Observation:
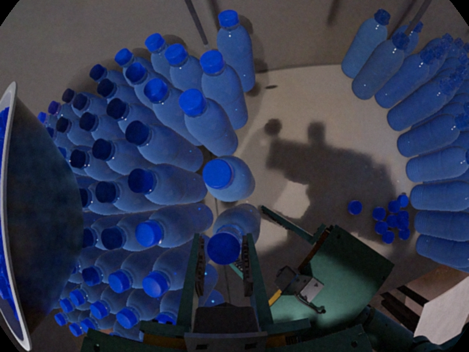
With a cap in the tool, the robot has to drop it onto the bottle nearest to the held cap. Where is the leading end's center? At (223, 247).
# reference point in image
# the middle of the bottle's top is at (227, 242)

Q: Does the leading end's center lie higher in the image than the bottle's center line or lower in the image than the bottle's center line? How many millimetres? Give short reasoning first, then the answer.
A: Leading end at (223, 247), bottle at (227, 242)
Gap along the axis ≈ 6.3 mm
Pushed straight on, it lands at (225, 245)
Its miss has a component of 2.9 px down in the image
Scale that way ≈ 1.03 px/mm
Offset = 2.9 / 1.03 = 2.8 mm
Final answer: 2.8 mm lower
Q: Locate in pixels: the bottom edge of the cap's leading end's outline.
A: (223, 263)
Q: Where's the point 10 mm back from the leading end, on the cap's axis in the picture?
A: (223, 248)
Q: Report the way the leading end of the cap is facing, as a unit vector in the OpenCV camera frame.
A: [-0.06, 0.25, 0.97]
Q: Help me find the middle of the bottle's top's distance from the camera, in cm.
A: 18.0 cm
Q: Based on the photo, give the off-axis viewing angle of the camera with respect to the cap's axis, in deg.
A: 7
